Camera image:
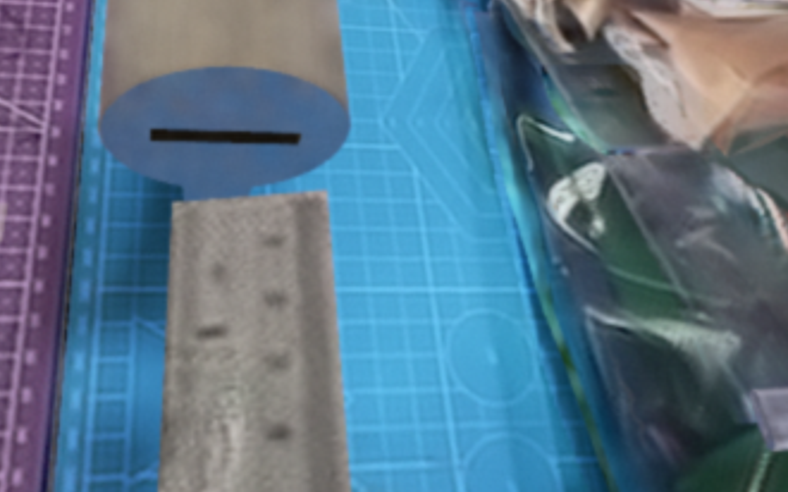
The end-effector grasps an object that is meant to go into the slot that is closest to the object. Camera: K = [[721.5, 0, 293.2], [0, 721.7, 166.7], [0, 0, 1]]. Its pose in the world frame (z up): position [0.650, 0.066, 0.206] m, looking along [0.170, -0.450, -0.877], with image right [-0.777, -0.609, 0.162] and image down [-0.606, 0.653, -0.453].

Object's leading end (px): x=249, y=197
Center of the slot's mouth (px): x=226, y=137
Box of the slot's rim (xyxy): [149, 128, 302, 144]
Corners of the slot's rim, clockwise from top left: x=149, y=128, x=302, y=133, x=298, y=144, x=150, y=140
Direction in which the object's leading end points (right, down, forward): [-0.04, -0.85, 0.53]
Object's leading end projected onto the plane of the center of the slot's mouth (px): x=246, y=96
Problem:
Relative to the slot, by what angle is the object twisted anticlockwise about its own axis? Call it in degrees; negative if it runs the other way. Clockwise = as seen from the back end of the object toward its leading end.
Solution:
14
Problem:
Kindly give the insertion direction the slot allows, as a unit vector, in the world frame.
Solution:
[0.66, -0.75, 0.00]
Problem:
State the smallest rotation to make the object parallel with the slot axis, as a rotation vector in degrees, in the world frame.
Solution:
[-4, -3, 2]
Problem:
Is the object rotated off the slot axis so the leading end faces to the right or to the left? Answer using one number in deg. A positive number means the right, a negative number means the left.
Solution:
1
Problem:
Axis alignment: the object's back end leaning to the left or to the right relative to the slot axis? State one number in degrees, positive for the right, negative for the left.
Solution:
-1
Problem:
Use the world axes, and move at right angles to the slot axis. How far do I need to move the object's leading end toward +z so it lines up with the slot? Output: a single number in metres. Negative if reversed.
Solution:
-0.015
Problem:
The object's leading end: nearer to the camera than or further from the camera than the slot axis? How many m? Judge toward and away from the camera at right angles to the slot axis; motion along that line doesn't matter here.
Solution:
Nearer, 0.015 m
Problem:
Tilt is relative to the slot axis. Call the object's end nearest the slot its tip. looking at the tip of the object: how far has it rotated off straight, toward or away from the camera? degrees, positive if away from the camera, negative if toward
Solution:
+5°
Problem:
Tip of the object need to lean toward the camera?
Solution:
Yes
